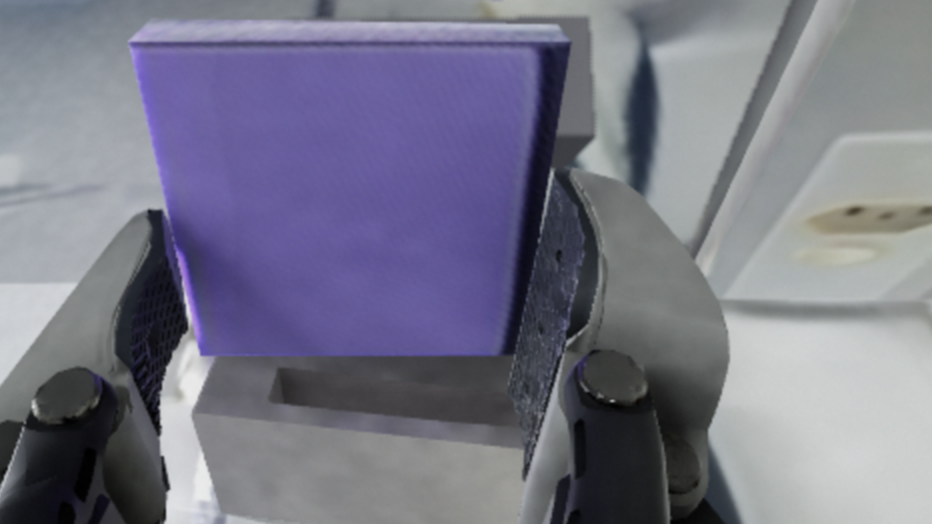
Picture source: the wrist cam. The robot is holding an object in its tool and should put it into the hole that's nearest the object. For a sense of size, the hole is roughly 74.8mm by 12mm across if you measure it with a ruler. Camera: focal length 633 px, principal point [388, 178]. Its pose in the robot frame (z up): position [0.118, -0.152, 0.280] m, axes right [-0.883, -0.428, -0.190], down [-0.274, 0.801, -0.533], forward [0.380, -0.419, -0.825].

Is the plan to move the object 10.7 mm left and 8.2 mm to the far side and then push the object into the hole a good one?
Not yet. That move goes the wrong way. Roll the object 7° clockwise, as seen from its back end. Shift the object 10.7 mm right and 8.2 mm to the far side. Then push it straight in.

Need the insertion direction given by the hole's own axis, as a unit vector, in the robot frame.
[0.00, 0.40, -0.92]

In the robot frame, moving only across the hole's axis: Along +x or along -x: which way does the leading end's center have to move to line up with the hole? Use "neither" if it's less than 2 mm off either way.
-x

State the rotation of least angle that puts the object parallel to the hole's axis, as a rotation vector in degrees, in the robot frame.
[-1, 0, 0]

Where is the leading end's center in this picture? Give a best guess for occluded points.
[360, 341]

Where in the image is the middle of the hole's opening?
[402, 397]

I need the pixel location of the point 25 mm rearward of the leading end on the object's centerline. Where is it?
[358, 264]

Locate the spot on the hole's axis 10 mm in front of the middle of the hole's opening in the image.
[403, 375]

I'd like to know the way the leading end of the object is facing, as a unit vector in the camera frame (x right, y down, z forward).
[-0.01, 0.81, 0.58]

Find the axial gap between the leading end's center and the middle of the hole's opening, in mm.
34.1

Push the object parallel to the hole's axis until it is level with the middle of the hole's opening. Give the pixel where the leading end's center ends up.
[363, 424]

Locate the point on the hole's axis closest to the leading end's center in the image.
[404, 314]
